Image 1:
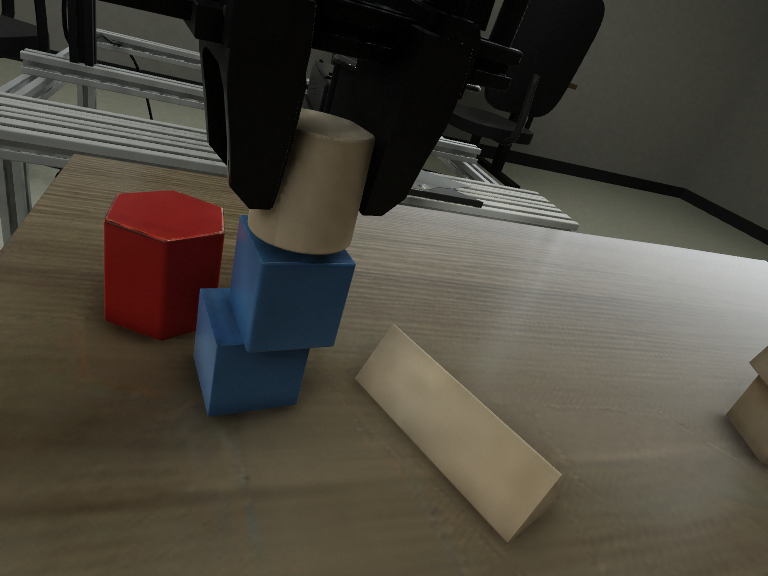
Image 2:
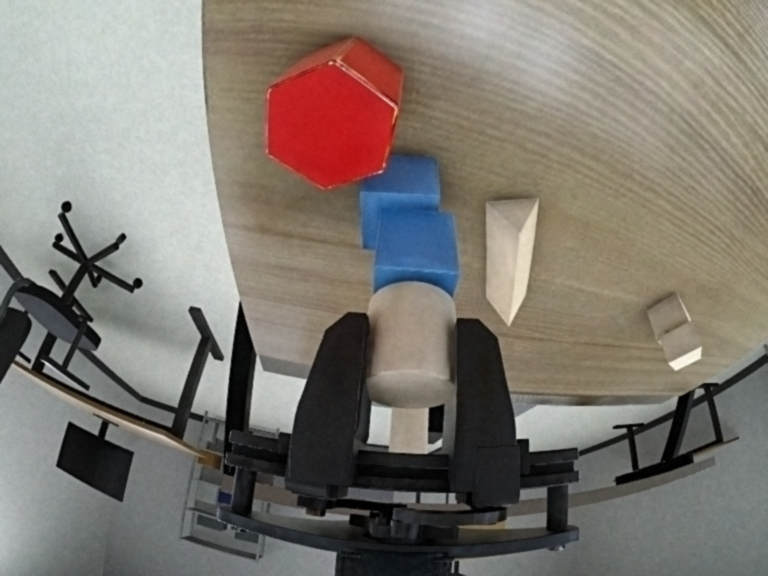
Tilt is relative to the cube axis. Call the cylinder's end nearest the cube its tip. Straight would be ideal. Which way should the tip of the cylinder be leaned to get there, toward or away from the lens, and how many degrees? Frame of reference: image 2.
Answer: Toward the lens, 2°

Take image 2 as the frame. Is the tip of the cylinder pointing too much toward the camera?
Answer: No

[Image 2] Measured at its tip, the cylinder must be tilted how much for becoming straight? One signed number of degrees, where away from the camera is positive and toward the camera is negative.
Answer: -2°

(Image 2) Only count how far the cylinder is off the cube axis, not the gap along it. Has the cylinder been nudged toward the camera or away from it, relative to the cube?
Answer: Away from it

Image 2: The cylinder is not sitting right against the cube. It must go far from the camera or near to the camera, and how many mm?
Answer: Near to the camera, by 2.0 mm.
